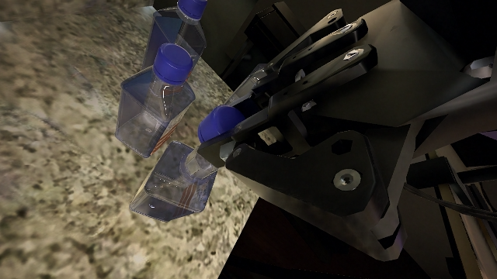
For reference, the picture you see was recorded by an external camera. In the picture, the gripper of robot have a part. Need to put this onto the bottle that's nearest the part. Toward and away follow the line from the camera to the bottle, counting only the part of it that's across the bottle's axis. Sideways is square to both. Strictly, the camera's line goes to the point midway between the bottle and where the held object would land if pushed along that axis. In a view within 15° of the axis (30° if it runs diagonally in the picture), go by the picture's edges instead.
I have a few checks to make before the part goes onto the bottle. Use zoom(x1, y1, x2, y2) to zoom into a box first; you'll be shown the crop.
zoom(180, 90, 280, 190)
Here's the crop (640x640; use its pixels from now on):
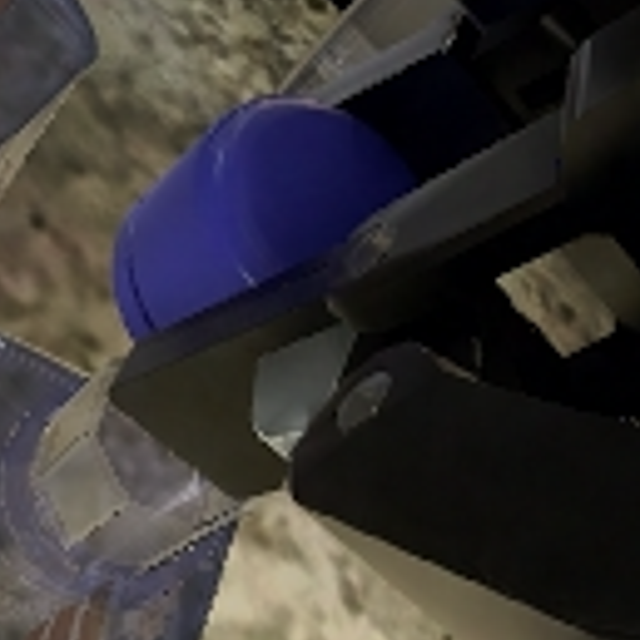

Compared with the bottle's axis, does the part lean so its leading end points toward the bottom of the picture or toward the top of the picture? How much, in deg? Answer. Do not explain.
1.5° up

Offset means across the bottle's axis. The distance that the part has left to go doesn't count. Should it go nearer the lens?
Yes

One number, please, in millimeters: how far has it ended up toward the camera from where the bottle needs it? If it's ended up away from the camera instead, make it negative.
-9.3 mm
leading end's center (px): (236,292)
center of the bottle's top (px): (186,434)
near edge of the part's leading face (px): (148,362)
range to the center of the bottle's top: 14.8 cm
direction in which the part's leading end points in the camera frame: [-0.61, 0.39, 0.69]
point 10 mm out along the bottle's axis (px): (222,406)
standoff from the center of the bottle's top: 14.1 mm
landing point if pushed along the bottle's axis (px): (186,338)
